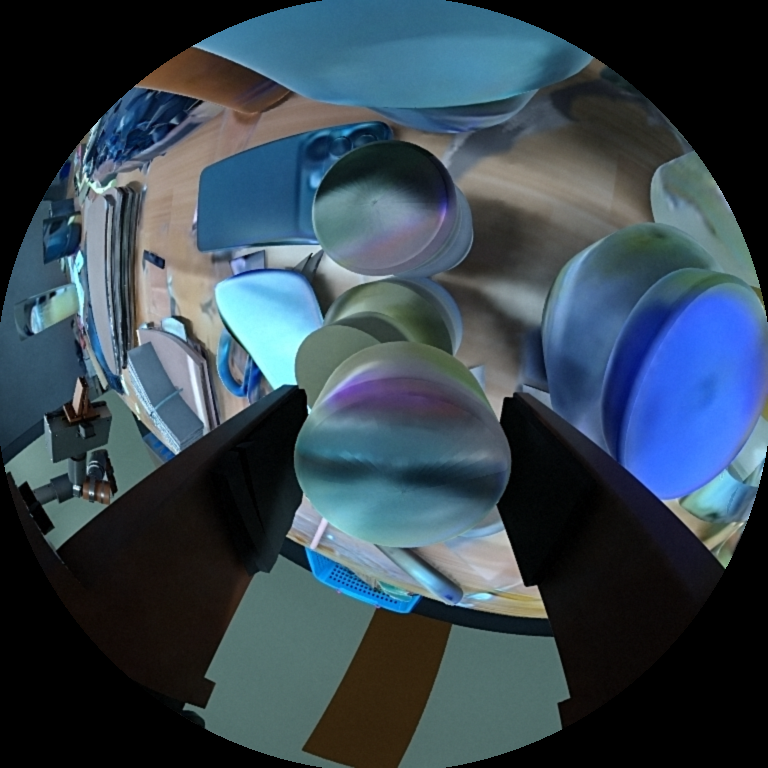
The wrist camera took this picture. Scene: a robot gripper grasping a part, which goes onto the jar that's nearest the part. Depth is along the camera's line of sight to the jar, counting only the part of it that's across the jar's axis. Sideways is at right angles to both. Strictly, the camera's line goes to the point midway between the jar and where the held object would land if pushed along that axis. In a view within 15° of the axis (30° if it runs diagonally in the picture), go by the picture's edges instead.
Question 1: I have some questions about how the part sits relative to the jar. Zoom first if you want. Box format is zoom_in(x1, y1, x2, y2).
zoom_in(180, 180, 620, 620)
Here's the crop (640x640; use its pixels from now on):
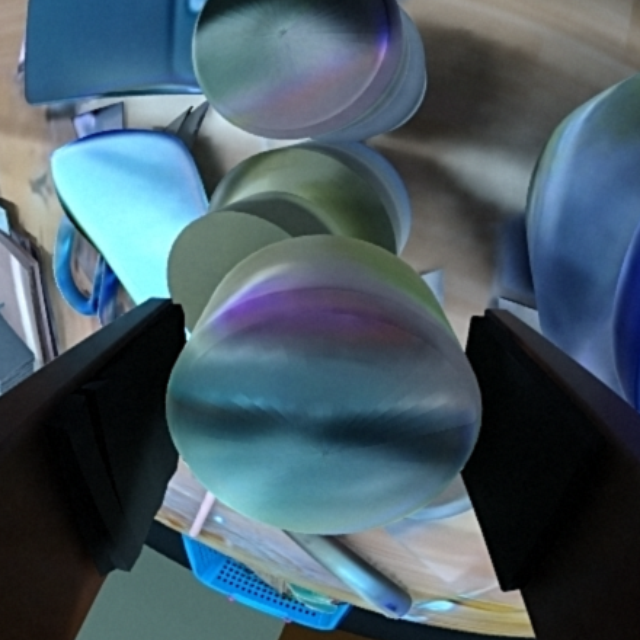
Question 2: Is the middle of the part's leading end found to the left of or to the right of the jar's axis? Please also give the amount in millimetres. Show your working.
Leading end at x=324, y=363, jar at x=241, y=299
Gap along the axis ≈ 7.3 mm
Pushed straight on, it lands at x=334, y=342
Its miss has a component of 101.4 px to the right
Scale that way ≈ 4.93 px/mm
Offset = 101.4 / 4.93 = 20.6 mm
Answer: right, 20.6 mm
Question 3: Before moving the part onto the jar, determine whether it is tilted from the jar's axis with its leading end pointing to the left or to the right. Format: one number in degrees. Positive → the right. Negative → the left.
-12
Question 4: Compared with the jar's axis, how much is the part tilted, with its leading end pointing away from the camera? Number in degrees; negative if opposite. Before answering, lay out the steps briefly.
Leading end at x=324, y=363
20 mm back along its center line: x=322, y=440
If it were straight, that would be at x=285, y=438
The difference has a component of 16.1 px nearer to the camera
At about 4.64 px/mm, that's 16.1 / 4.64 = 3.5 mm
Its back end leans asin(3.5 / 20) = 10° that way, so its leading end points further from the camera
Answer: 10
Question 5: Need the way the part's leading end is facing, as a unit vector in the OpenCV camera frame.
[0.08, -0.41, 0.91]
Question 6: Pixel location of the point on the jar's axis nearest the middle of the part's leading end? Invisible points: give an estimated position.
x=224, y=315
